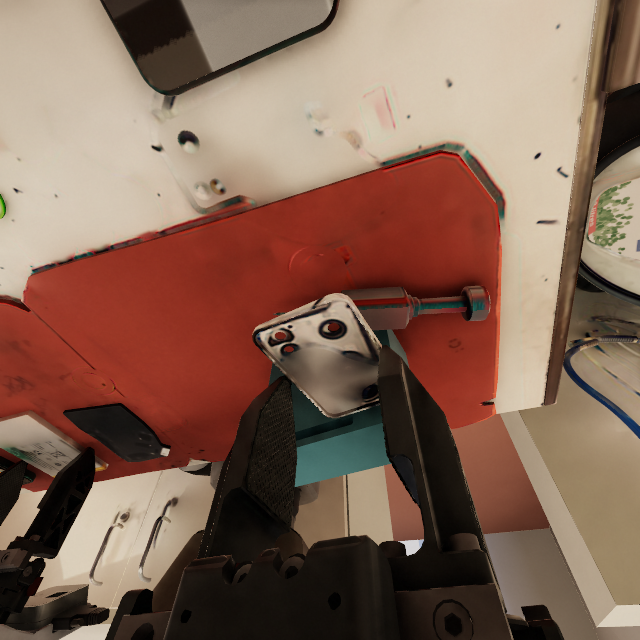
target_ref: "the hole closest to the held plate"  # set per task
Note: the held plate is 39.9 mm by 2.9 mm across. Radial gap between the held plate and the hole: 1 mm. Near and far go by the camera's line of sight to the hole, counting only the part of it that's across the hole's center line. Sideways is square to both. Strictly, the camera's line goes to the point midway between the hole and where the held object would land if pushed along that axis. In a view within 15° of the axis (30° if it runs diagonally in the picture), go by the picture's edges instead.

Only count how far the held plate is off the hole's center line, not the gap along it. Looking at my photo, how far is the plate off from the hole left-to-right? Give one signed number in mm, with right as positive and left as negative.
+26 mm
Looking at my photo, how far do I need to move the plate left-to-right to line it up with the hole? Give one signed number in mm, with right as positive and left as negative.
-26 mm
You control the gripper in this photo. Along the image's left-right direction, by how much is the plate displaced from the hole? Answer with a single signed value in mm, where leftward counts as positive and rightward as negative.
-26 mm
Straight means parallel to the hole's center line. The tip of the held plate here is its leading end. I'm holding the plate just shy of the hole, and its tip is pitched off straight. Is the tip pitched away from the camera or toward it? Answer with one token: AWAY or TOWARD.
AWAY
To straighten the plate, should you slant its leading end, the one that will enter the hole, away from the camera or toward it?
toward
